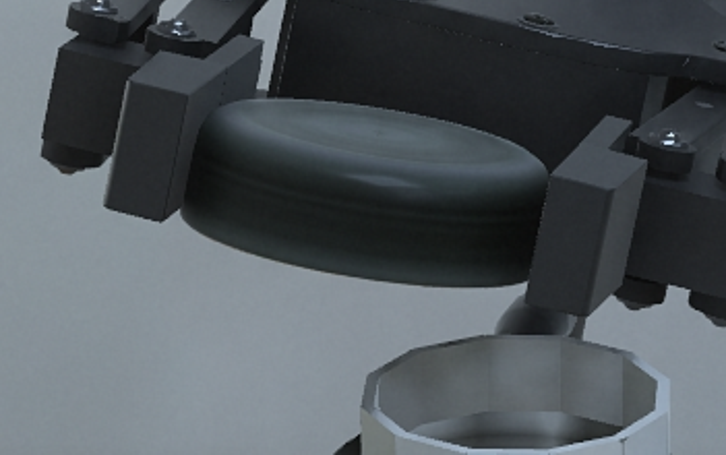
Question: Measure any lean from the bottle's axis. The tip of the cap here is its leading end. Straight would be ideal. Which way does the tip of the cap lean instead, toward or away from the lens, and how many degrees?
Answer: Toward the lens, 11°

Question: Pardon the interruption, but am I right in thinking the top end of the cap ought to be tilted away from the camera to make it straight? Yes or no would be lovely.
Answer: No

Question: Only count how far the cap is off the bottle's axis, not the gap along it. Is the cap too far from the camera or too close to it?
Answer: Too far from the camera, by 4.1 mm.

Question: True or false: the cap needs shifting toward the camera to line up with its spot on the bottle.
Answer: True

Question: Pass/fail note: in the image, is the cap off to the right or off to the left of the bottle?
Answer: Off to the left

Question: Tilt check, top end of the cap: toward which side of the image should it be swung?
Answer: Left
